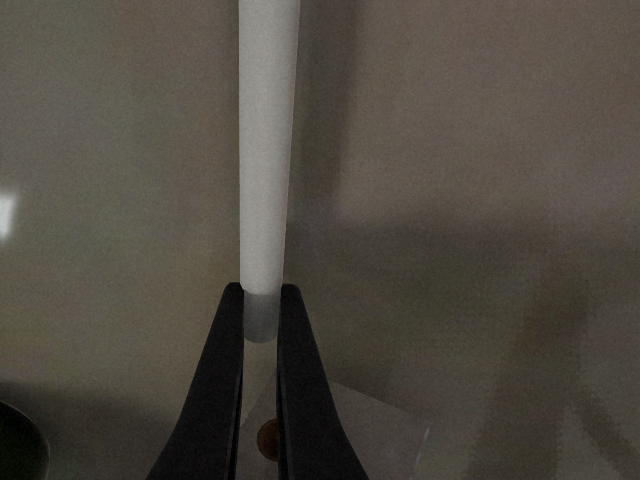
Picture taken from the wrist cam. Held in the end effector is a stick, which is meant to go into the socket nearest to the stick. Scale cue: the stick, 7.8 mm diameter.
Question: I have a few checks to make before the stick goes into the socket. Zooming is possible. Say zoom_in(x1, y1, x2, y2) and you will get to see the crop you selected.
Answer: zoom_in(130, 180, 430, 480)
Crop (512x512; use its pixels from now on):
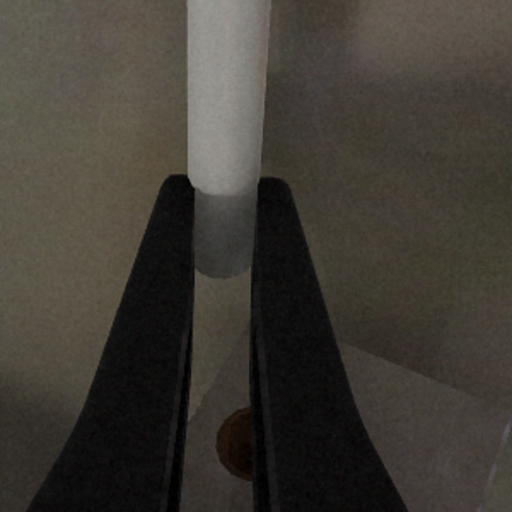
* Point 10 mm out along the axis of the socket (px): (259, 405)
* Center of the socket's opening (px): (257, 442)
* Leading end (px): (221, 255)
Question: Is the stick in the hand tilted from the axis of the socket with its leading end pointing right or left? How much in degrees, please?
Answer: Left, 1°
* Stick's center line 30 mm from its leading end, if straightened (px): (224, 69)
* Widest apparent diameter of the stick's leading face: 67 px
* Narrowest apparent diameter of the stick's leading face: 52 px
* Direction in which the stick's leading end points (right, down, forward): [-0.08, 0.72, 0.69]
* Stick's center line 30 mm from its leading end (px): (227, 69)
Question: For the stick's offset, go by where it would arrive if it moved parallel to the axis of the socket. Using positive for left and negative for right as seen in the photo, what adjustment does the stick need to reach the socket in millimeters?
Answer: -5 mm
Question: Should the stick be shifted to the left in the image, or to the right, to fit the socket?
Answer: It should be shifted to the right.
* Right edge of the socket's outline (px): (292, 443)
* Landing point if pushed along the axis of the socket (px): (219, 422)
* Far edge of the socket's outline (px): (258, 411)
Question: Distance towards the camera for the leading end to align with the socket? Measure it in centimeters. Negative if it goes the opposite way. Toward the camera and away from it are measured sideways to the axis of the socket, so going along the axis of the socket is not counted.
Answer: 0.3
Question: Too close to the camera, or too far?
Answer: Too far.
